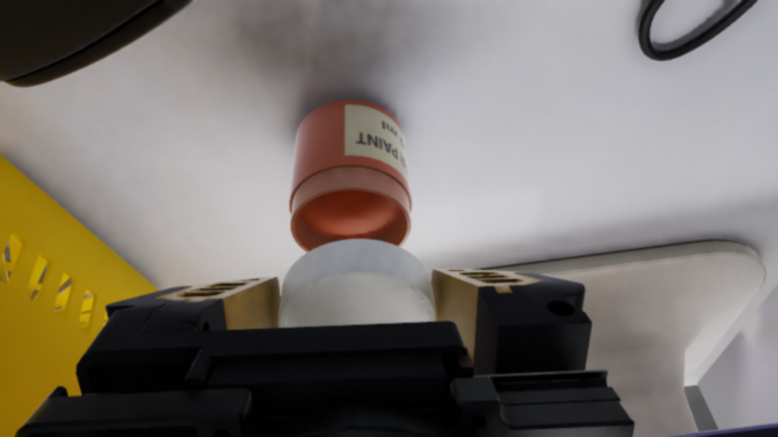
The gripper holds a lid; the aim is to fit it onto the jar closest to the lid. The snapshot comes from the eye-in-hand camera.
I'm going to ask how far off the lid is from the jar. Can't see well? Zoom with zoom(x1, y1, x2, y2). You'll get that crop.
zoom(200, 120, 480, 400)
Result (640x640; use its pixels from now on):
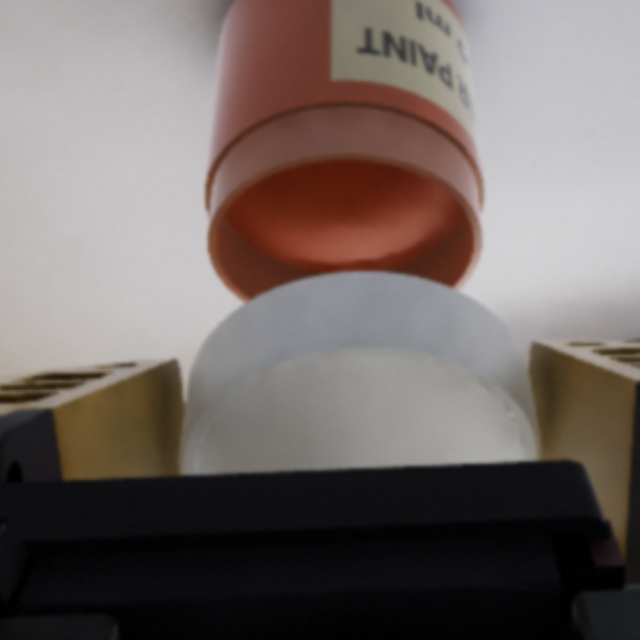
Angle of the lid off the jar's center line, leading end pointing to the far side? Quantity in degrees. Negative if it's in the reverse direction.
10
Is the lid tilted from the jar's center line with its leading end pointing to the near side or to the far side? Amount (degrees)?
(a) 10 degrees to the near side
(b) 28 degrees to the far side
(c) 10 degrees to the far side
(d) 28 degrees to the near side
c
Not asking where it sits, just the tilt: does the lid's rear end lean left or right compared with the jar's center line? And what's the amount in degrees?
0 degrees
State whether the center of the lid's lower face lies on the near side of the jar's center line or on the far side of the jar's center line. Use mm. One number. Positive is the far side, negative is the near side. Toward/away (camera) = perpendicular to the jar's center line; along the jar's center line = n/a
0.4
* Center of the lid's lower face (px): (360, 396)
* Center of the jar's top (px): (346, 249)
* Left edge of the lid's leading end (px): (188, 401)
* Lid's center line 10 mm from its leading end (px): (361, 445)
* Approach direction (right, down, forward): [-0.05, -0.76, 0.65]
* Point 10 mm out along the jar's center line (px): (346, 294)
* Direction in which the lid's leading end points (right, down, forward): [-0.07, -0.63, 0.77]
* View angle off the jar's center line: 50 degrees
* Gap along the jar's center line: 30.1 mm
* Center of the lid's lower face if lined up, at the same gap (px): (347, 395)
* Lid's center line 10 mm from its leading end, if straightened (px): (361, 452)
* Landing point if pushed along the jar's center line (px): (358, 251)
